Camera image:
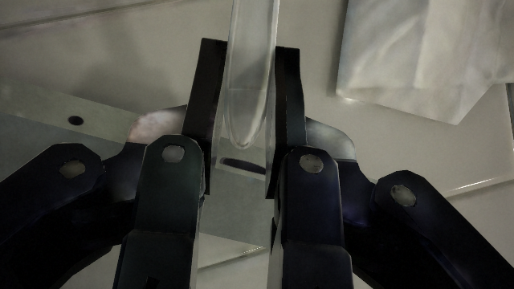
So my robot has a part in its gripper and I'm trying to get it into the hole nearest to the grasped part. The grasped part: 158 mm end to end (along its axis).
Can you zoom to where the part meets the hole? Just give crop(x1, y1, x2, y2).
crop(170, 10, 360, 200)
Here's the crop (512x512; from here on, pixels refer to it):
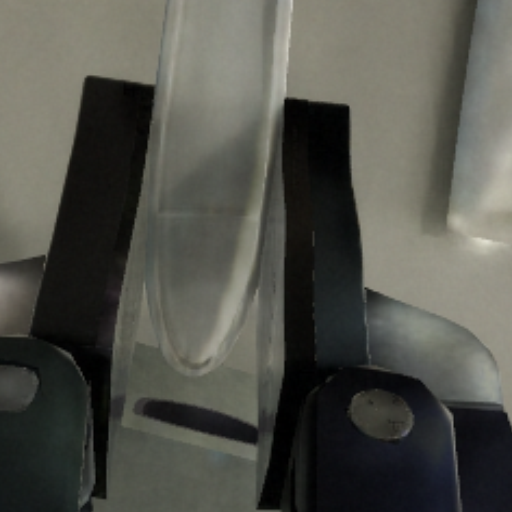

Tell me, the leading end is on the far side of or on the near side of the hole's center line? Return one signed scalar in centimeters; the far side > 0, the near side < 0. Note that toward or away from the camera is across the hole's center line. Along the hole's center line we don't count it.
-0.3

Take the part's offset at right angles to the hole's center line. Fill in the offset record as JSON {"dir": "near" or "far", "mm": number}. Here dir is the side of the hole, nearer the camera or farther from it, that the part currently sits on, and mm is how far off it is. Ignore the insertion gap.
{"dir": "near", "mm": 3}

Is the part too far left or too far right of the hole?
left

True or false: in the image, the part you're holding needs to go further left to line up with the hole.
False

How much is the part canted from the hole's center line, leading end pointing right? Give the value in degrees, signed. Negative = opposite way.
13

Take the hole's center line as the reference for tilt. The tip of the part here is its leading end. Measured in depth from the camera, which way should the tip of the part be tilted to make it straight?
Toward the camera

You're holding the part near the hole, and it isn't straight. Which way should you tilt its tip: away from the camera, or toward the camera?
toward

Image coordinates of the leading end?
[192, 372]

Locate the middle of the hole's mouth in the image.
[202, 419]

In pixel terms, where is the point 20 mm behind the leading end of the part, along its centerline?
[207, 230]

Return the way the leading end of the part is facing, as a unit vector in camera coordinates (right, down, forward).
[-0.10, 0.75, 0.65]

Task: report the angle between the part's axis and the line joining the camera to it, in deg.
49

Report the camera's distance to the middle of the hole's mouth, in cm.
16.4 cm

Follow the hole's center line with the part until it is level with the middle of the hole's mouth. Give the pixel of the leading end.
[170, 421]

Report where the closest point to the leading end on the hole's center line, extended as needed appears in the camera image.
[224, 371]

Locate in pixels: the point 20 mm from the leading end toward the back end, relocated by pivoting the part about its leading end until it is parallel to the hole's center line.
[253, 236]

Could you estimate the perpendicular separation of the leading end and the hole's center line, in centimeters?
0.4

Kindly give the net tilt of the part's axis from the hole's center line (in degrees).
14
